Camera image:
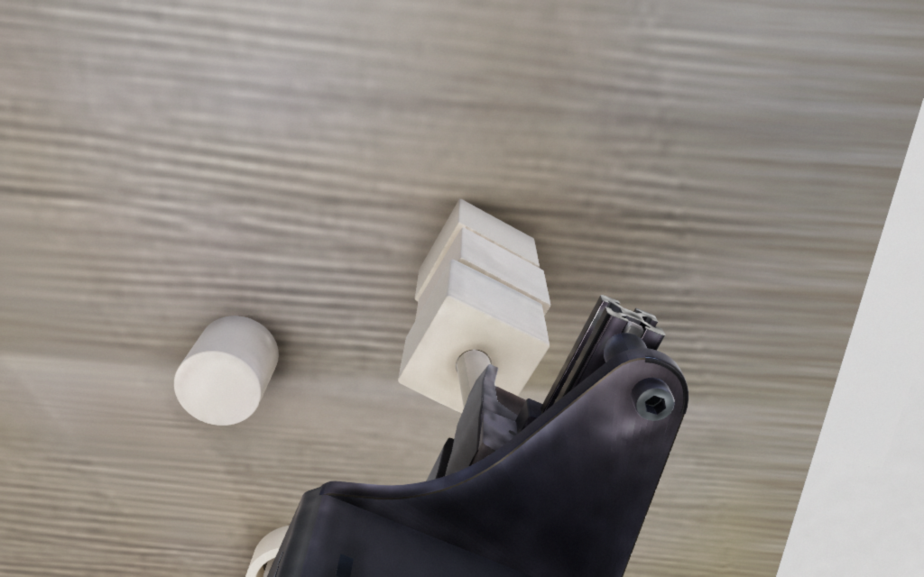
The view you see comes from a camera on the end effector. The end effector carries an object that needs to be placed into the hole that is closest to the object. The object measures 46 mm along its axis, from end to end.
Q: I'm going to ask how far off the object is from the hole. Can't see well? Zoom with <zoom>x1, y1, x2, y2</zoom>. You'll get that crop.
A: <zoom>440, 320, 540, 420</zoom>
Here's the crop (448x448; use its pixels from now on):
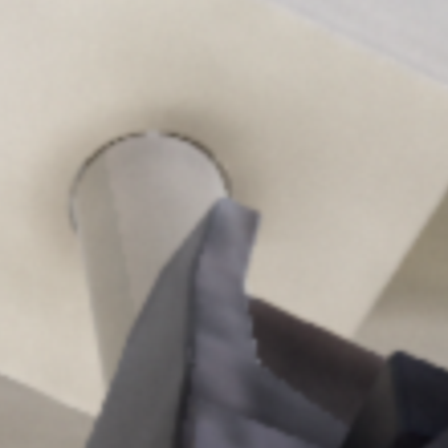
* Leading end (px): (149, 199)
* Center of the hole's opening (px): (152, 204)
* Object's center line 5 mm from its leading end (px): (157, 238)
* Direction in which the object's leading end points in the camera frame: [-0.08, -0.35, 0.93]
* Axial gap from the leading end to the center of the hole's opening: 0.43 cm
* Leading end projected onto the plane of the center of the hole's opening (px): (149, 165)
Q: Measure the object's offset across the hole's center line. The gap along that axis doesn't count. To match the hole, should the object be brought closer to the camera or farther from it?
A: Farther
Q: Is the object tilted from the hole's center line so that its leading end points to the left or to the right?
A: Left
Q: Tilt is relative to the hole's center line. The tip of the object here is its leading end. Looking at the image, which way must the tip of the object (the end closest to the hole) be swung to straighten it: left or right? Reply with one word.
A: right
